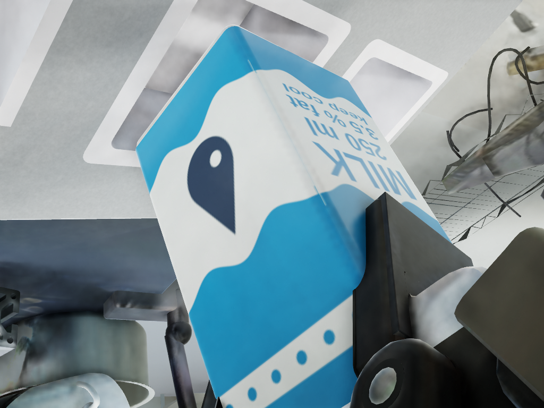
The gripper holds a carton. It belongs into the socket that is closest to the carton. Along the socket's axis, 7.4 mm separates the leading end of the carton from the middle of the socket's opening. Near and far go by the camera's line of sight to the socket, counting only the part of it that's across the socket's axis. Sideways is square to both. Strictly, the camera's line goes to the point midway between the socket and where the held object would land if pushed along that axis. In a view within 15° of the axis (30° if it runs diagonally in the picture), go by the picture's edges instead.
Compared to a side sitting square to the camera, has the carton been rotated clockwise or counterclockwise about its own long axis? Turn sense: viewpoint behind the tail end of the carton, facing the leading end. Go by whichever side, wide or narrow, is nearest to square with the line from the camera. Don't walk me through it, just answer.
Counterclockwise
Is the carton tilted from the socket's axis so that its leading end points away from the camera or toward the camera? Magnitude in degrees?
Away, 7°
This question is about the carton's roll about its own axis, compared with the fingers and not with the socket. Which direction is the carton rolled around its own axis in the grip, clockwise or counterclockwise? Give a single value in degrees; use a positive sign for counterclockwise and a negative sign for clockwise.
0
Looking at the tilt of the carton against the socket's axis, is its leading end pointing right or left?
Right
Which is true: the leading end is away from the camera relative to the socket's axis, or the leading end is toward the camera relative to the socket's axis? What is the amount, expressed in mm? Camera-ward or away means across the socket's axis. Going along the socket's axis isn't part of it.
Toward, 0.1 mm
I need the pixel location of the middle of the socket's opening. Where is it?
[225, 89]
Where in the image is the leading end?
[240, 109]
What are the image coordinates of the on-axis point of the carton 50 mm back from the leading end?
[325, 284]
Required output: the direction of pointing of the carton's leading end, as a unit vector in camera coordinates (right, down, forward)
[-0.36, -0.77, 0.53]
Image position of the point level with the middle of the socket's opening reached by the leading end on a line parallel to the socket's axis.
[225, 89]
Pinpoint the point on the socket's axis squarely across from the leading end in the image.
[240, 109]
